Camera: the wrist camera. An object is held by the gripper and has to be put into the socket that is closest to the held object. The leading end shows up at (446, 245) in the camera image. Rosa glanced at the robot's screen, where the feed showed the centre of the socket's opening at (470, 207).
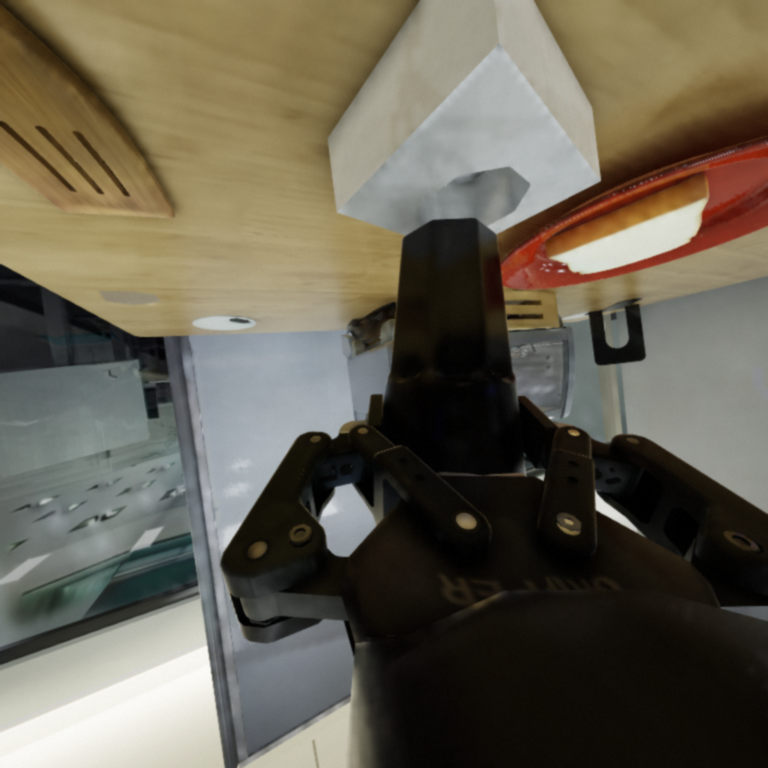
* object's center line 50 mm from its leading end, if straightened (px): (457, 332)
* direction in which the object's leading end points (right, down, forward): [0.01, -1.00, 0.06]
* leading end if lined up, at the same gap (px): (474, 238)

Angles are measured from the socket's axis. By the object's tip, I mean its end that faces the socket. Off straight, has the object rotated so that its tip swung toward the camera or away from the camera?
Away from the camera

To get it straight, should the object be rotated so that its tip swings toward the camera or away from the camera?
Toward the camera
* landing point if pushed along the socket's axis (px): (442, 214)
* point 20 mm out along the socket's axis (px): (474, 243)
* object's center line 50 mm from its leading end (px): (447, 332)

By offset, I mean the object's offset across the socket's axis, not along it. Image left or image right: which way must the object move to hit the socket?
Image right

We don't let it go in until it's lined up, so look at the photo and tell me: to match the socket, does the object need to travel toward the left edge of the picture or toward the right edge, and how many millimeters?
Toward the right edge, 15.1 mm
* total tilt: 8°
